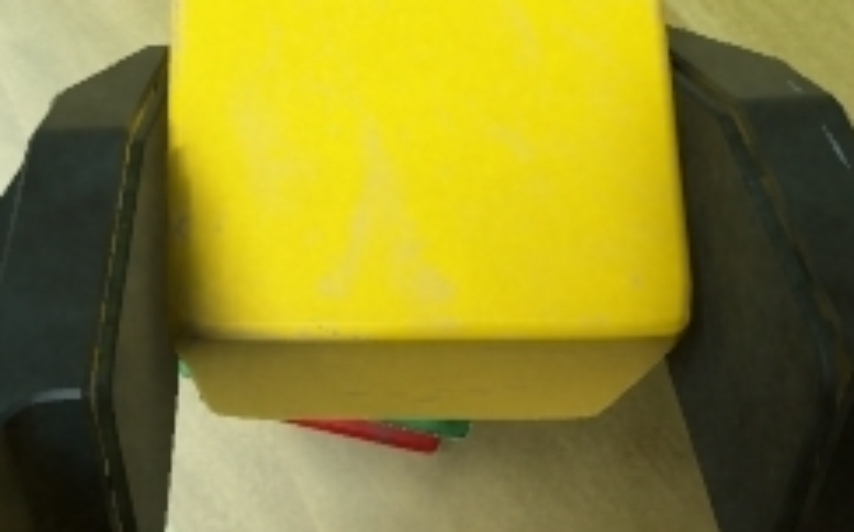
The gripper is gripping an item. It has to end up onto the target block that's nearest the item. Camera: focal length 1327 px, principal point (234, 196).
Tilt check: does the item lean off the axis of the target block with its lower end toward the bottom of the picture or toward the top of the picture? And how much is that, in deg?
down, 9°

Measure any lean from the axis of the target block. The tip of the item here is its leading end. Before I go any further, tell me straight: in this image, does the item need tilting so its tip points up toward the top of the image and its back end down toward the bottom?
Yes

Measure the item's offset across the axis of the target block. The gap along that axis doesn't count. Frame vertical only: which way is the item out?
Toward the bottom

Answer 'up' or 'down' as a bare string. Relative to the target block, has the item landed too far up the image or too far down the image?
down

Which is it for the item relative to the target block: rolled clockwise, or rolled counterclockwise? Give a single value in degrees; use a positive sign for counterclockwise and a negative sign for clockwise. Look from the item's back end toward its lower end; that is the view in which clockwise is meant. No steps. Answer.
13

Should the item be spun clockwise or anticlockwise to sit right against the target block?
clockwise
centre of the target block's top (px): (350, 260)
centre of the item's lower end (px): (394, 235)
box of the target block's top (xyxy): [171, 88, 529, 444]
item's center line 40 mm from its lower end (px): (418, 89)
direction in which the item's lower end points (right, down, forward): [0.07, 0.32, 0.95]
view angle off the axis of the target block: 7°
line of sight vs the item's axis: 17°
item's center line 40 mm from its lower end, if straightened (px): (409, 164)
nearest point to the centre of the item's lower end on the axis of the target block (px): (349, 222)
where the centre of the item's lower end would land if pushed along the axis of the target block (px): (387, 271)
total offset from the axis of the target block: 5.0 mm
